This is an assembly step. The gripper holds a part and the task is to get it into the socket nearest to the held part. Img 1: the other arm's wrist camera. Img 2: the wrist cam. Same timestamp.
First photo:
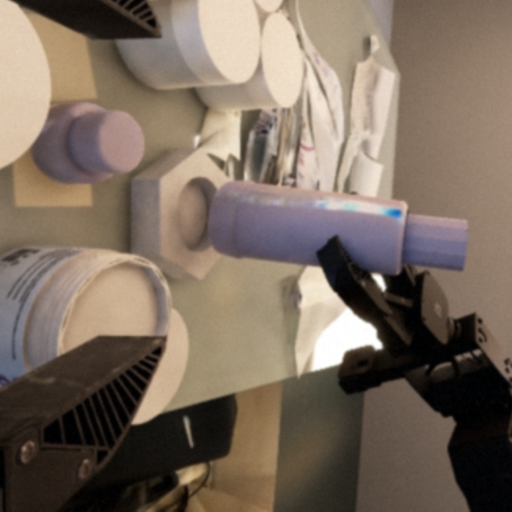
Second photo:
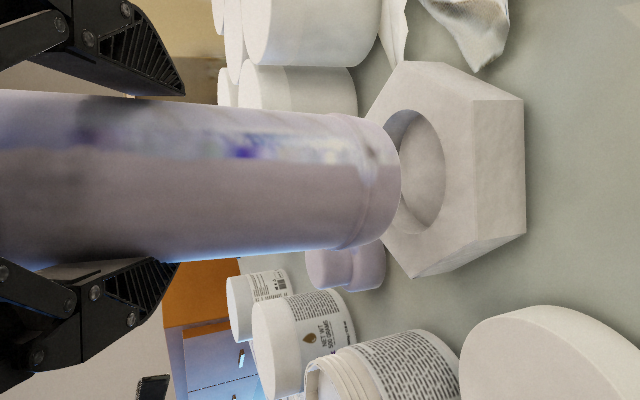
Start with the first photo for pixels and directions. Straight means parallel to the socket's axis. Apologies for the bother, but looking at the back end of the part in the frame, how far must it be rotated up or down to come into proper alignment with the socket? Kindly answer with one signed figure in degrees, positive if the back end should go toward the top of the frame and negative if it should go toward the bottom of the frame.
+5°
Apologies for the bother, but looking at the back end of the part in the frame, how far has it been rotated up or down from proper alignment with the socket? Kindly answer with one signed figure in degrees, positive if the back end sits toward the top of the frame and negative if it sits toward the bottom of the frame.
-5°
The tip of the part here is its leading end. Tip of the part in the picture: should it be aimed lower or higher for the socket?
lower
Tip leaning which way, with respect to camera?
Toward the camera.
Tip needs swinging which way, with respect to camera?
Away from the camera.
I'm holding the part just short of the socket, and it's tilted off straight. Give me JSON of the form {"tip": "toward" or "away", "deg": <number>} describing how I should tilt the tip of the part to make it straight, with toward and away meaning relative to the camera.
{"tip": "away", "deg": 9}
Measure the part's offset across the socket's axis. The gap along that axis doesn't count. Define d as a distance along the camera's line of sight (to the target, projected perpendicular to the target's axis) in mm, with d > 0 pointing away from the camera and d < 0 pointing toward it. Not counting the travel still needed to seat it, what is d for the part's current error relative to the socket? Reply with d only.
-2.8
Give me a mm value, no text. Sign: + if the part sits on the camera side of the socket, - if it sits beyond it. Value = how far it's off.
2.8
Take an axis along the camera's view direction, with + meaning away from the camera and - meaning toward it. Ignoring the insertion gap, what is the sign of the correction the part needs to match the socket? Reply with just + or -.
+
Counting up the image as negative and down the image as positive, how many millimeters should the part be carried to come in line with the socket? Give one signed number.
-2.1 mm
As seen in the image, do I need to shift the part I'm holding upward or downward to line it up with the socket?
upward
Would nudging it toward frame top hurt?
No
